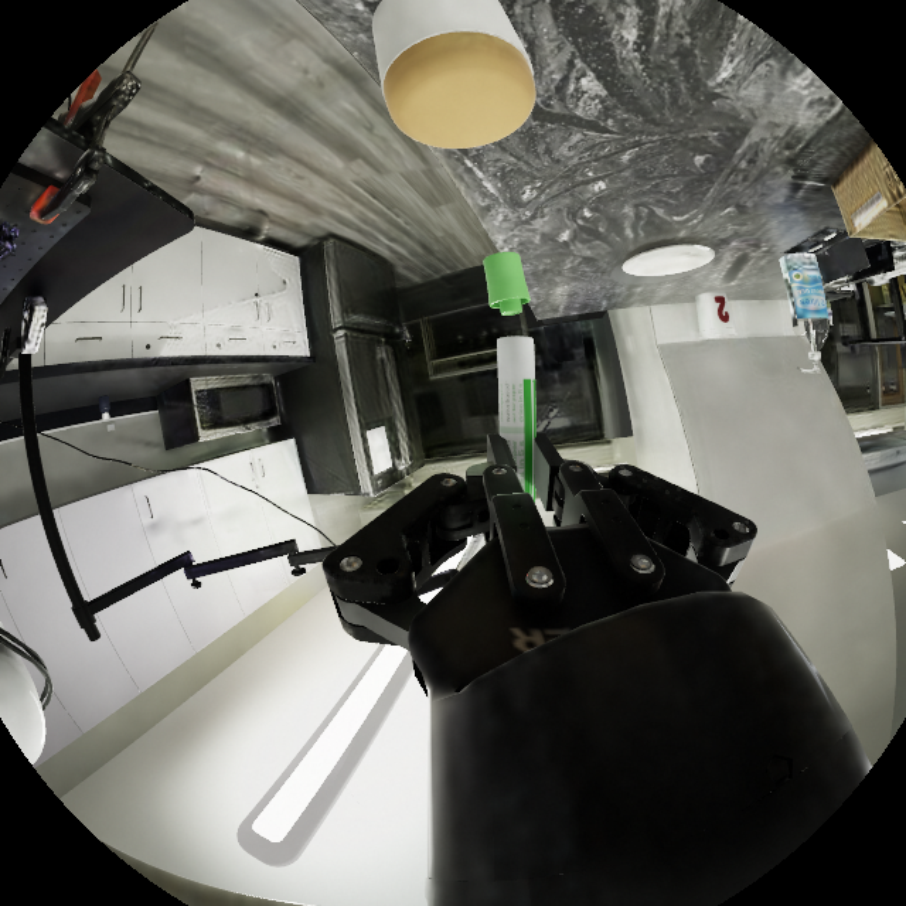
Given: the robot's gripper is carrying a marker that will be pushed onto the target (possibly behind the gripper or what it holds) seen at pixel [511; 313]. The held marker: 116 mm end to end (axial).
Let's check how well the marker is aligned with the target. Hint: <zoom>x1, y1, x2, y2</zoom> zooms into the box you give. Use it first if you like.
<zoom>440, 290, 590, 440</zoom>
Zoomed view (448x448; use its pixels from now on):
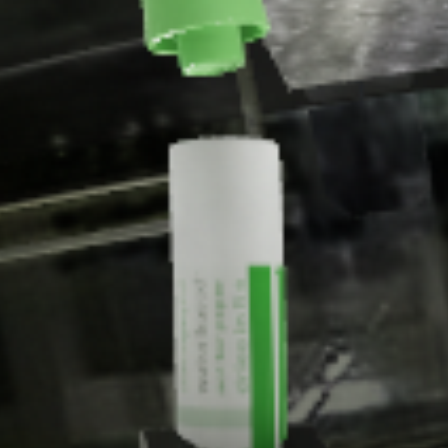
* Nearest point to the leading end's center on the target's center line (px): (226, 139)
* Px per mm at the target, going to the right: 6.6
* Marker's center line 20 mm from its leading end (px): (228, 273)
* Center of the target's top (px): (214, 68)
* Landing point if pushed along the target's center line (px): (211, 75)

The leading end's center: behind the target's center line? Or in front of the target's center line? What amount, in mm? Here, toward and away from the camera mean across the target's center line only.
Unclear from this view: probably between 0.0 mm and 13.0 mm behind. I'd look again from closer, or from another side.
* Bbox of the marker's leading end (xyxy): [168, 136, 278, 152]

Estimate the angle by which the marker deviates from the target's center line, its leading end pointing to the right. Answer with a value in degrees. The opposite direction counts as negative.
7
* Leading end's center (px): (223, 144)
